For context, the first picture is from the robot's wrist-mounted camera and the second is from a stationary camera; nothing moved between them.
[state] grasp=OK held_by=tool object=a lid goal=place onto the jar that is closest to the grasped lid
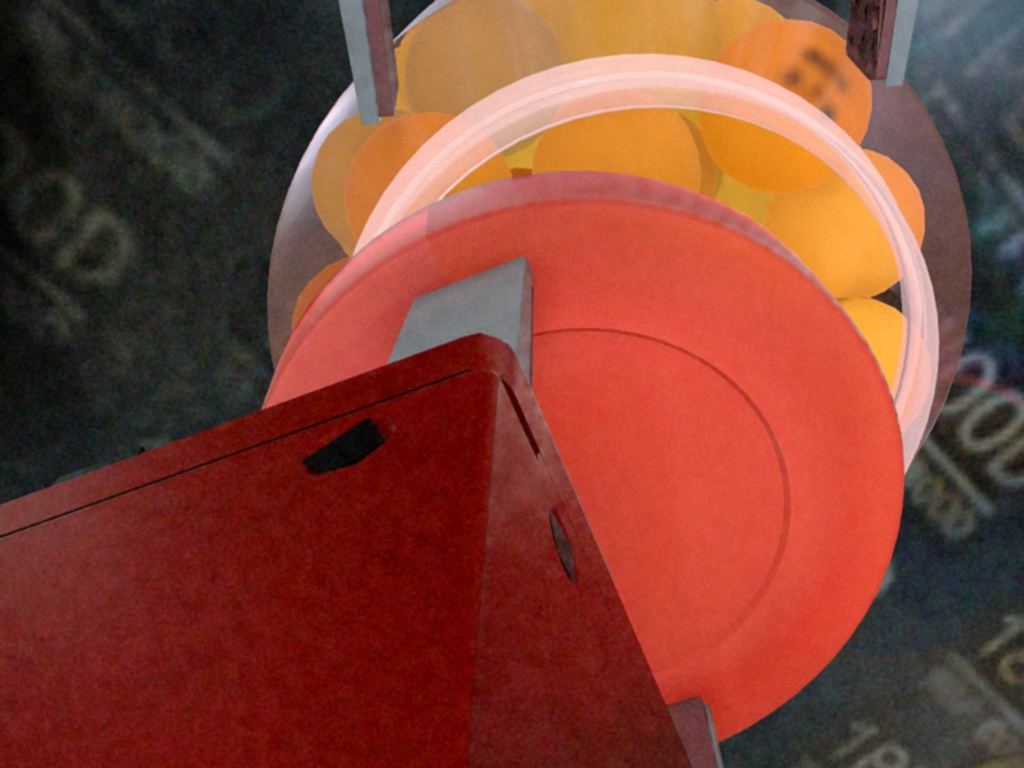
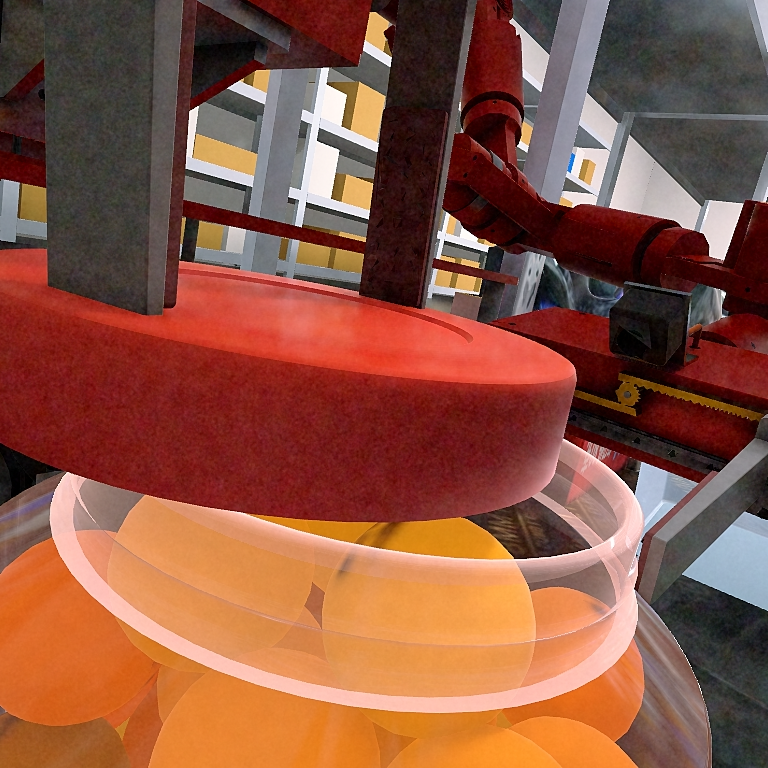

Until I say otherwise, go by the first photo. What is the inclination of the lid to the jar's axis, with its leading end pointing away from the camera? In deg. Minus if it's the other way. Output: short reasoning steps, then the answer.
Leading end at [568, 474]
10 mm back along its center line: [573, 498]
If it were straight, that would be at [572, 498]
The difference has a component of 0.7 px further from the camera
At about 4.43 px/mm, that's 0.7 / 4.43 = 0.2 mm
Its rear end leans asin(0.2 / 10) = 1° that way, so its leading end points nearer to the camera
Answer: -1

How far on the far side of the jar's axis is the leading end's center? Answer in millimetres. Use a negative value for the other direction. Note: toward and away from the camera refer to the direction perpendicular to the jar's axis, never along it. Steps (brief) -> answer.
The first photo: leading end at [568, 474], jar at [643, 393]
The second photo: leading end at [282, 390], jar at [372, 427]
Let g be the gap along the axis, d the offset away from the first photo's camera, and s the offset to the right in the first photo
s ≈ -19.1 mm
In the first photo it looks 10.5 mm out along the axis: 0.42 g + 0.9 d + 0.1 s = 10.5
In the second photo it looks 4.0 mm out along the axis: 0.96 g - 0.24 d - 0.14 s = 4.0
Solving: g = 4.3 mm, d = 11.8 mm
Answer: 11.8

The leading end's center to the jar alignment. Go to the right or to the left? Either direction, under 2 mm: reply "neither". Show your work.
Leading end at [568, 474], jar at [643, 393]
Gap along the axis ≈ 4.4 mm
Pushed straight on, it lands at [567, 465]
Its miss has a component of 91.6 px to the left
Scale that way ≈ 4.81 px/mm
Offset = 91.6 / 4.81 = 19.0 mm
Answer: Right
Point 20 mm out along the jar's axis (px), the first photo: [658, 435]
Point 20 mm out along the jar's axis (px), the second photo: [390, 345]
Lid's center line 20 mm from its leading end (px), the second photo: [296, 306]
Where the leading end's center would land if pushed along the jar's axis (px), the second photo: [279, 408]

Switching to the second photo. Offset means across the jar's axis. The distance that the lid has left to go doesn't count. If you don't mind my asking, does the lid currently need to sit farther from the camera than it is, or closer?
closer
